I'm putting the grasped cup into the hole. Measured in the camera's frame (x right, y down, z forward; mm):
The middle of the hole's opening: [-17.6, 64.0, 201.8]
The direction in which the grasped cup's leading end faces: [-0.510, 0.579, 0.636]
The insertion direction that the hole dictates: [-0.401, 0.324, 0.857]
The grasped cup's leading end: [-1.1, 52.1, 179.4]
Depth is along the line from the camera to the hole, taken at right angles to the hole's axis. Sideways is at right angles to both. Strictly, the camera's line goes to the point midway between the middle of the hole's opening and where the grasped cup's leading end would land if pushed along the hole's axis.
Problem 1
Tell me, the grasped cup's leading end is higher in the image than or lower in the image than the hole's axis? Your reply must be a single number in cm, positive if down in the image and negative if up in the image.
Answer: -0.22
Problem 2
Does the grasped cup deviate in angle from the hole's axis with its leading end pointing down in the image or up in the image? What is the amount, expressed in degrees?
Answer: 17 deg down
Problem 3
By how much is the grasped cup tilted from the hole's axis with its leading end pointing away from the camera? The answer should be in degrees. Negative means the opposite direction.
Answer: -12
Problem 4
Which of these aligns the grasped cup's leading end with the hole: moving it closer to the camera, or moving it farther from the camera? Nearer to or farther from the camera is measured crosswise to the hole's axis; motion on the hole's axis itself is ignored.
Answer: Closer
